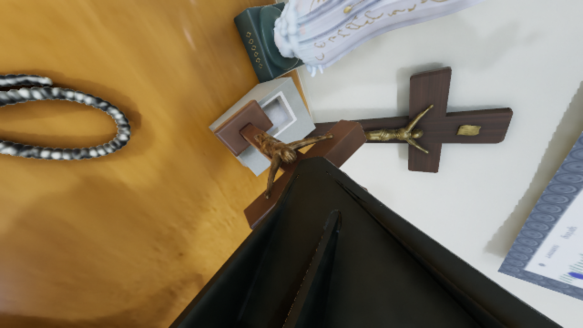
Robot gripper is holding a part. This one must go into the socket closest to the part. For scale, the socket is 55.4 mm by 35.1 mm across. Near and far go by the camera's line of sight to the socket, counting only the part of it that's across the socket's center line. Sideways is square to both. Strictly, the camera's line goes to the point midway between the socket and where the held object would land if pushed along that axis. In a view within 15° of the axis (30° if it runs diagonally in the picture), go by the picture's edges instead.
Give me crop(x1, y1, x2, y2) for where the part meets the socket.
crop(140, 40, 320, 220)
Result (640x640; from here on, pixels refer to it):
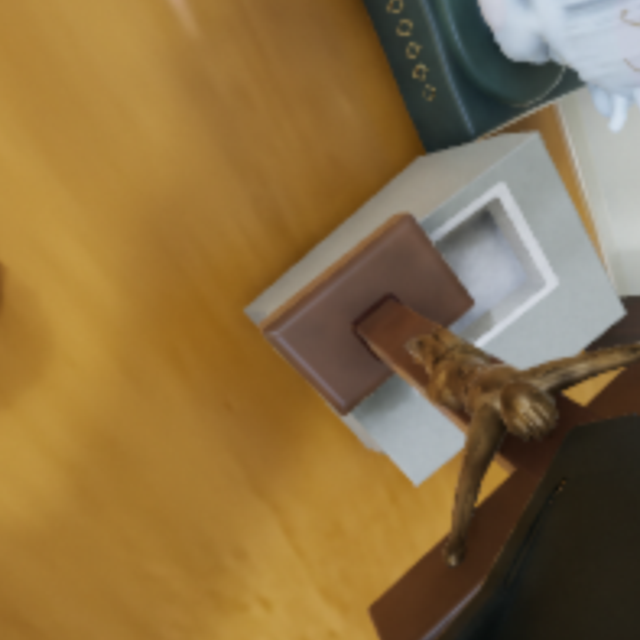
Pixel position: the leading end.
(366, 311)
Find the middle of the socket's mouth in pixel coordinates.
(459, 291)
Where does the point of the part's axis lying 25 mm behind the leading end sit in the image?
(386, 323)
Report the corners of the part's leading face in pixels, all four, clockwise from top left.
(255, 325), (398, 210), (463, 299), (335, 407)
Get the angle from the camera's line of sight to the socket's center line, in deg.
23
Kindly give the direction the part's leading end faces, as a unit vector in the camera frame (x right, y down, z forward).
[-0.45, -0.30, 0.84]
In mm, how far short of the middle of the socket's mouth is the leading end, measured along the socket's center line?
Can't tell exactly from this far: probably 0 to 15 mm. A closer look would settle it.
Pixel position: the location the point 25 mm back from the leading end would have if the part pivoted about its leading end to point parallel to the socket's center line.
(387, 329)
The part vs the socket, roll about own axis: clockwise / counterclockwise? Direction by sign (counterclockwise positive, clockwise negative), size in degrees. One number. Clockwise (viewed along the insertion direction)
2
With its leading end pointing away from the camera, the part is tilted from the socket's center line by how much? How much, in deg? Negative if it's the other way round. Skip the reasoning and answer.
3
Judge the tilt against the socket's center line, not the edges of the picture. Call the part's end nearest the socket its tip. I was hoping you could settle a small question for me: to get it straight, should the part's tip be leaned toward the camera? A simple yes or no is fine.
Yes
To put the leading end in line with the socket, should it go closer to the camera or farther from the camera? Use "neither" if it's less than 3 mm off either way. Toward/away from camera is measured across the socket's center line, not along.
Farther
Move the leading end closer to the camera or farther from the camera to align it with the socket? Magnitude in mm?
24.1 mm farther
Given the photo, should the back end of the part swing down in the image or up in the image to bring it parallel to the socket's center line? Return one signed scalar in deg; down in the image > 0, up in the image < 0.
3
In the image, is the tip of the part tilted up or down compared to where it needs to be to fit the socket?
down
